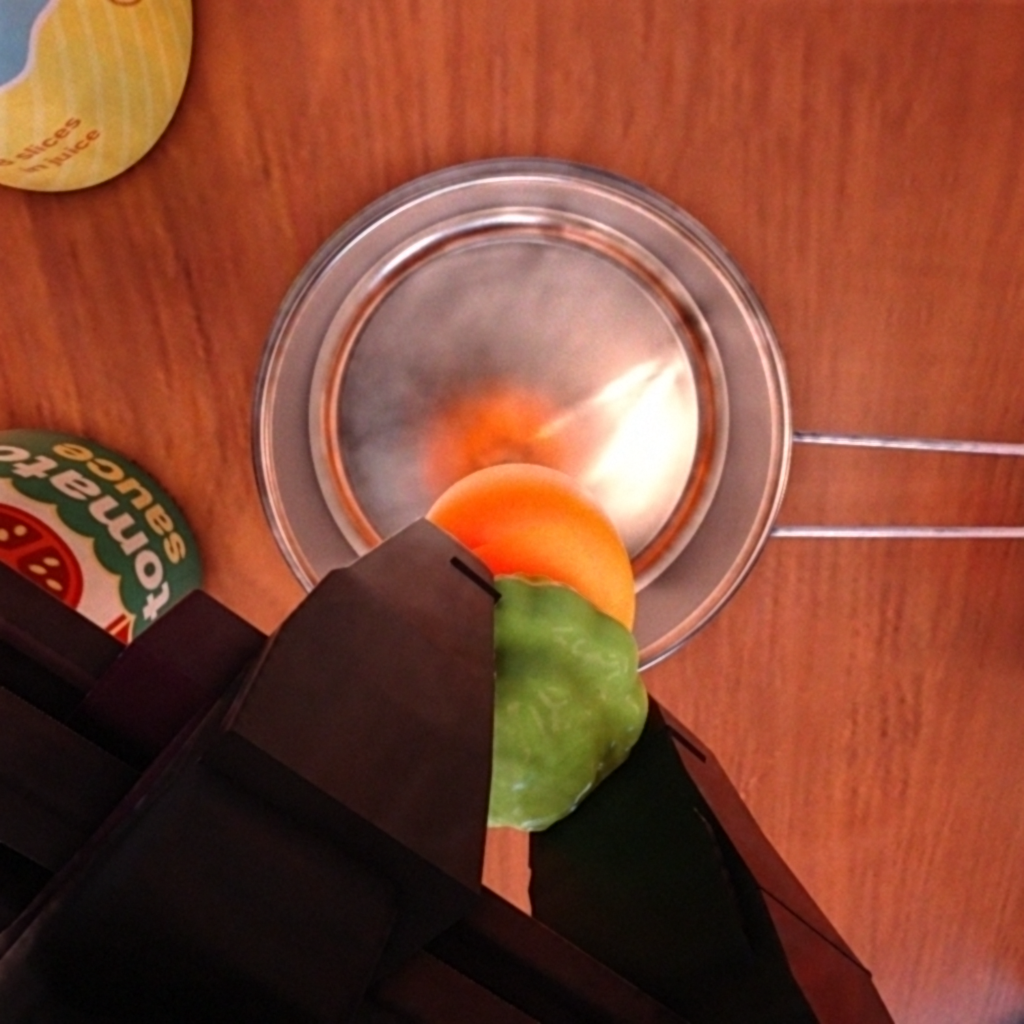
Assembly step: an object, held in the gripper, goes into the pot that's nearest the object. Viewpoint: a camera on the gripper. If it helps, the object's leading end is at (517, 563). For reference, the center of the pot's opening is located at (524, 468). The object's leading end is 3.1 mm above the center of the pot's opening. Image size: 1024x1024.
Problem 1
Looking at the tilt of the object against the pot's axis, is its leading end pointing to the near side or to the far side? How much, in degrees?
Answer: 1° to the far side
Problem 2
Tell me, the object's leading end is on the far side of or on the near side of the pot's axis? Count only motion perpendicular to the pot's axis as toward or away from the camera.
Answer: Far side
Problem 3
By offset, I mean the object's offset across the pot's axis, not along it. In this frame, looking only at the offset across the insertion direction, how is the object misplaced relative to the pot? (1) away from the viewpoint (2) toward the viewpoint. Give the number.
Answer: 1
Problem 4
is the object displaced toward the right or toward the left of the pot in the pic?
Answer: toward the left
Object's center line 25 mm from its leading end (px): (518, 630)
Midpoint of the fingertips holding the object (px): (517, 672)
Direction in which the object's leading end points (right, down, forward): [0.00, -0.31, 0.95]
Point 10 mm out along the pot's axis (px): (526, 483)
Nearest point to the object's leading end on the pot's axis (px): (524, 472)
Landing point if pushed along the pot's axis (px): (517, 556)
